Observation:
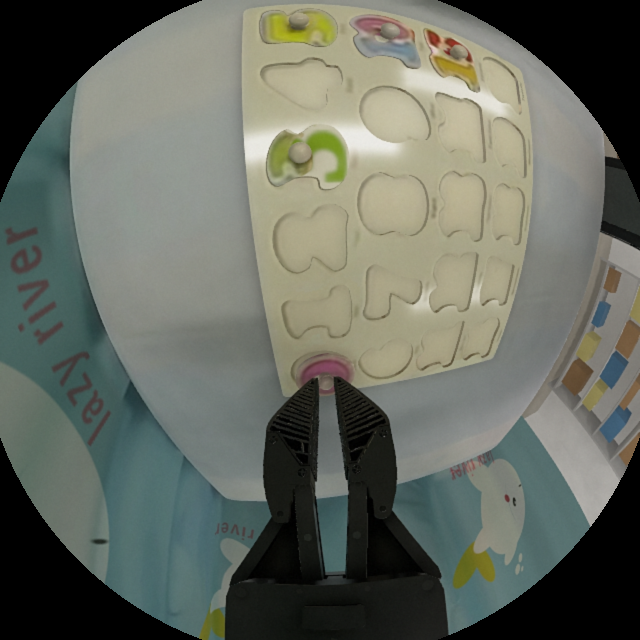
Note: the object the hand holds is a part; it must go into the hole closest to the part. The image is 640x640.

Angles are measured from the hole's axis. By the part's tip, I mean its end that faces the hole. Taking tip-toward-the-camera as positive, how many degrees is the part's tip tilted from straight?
-3 degrees
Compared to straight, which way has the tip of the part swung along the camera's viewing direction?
Away from the camera
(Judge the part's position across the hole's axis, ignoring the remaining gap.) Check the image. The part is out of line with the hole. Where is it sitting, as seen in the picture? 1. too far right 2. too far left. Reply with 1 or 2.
1
